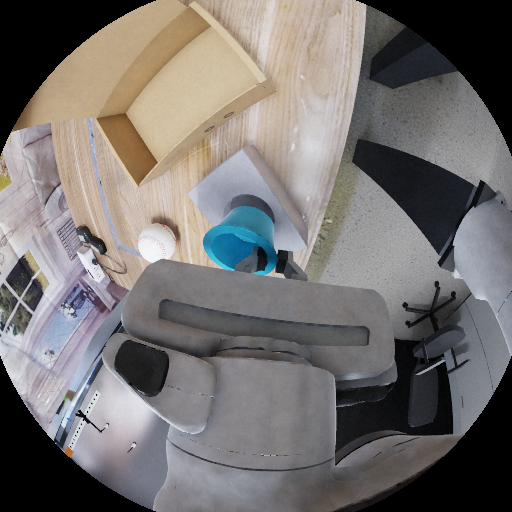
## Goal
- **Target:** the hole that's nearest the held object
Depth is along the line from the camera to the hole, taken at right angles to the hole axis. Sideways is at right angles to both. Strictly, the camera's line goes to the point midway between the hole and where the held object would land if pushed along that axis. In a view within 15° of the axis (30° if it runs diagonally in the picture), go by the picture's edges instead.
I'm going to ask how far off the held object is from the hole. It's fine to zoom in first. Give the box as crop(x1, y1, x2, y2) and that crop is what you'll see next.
crop(180, 180, 300, 300)
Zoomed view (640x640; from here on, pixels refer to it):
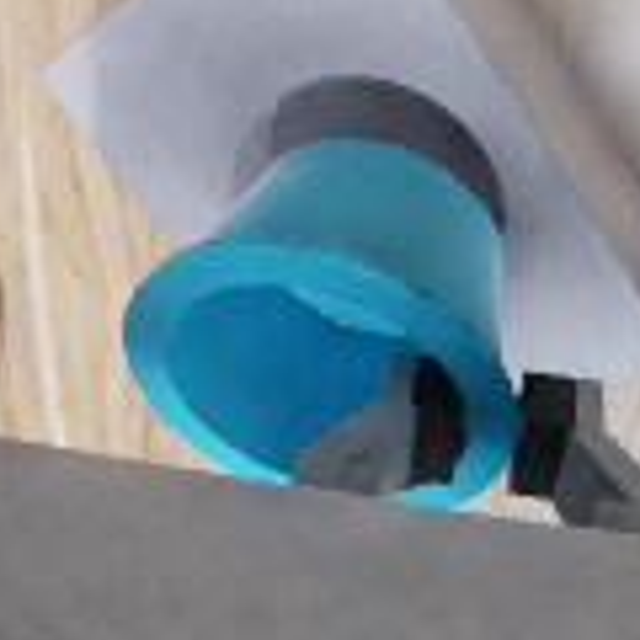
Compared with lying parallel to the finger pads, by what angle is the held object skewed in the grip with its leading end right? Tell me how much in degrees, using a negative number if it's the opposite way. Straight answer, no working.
+7
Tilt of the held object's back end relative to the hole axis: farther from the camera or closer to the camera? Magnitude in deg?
12° farther
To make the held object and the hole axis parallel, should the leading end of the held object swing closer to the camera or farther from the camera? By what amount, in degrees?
12° farther
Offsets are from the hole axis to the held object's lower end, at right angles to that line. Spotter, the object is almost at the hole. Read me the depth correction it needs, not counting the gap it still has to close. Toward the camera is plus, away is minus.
-6.3 mm
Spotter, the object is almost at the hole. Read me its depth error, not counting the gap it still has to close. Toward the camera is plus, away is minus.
+6.3 mm
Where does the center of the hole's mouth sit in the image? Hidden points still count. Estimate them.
(364, 209)
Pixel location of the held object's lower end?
(374, 243)
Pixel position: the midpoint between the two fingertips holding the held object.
(491, 388)
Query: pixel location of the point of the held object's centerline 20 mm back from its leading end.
(346, 312)
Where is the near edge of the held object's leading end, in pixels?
(428, 158)
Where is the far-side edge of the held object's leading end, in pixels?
(329, 314)
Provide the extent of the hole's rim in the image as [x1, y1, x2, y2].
[231, 75, 505, 328]
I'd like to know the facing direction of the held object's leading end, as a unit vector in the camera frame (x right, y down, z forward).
[0.25, -0.77, 0.59]
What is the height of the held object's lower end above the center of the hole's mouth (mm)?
19.5
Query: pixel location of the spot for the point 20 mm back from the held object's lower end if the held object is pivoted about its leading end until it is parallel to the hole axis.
(346, 293)
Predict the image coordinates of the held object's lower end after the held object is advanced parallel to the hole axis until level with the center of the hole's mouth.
(397, 201)
